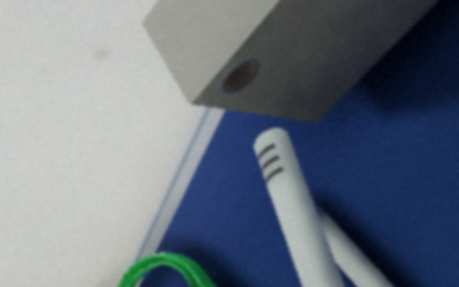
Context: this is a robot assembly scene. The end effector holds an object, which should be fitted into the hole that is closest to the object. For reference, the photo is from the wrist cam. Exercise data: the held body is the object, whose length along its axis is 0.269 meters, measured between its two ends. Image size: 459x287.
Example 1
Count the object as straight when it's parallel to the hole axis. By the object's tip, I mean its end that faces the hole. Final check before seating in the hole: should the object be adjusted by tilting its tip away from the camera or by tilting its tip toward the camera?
It should be adjusted by tilting its tip 5° toward the camera.
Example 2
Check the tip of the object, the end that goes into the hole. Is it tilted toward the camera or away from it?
Away from it
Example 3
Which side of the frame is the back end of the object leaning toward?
Left
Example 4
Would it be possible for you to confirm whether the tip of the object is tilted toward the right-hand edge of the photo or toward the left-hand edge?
It is tilted toward the right-hand edge.
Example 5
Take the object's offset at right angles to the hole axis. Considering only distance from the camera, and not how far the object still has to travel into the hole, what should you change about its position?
Move it farther from the camera
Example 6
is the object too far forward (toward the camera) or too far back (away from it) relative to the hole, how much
too far forward, 5.3 mm
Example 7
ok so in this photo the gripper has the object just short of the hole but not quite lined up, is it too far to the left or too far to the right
too far to the left
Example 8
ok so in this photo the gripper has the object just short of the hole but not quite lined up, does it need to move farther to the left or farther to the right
farther to the right
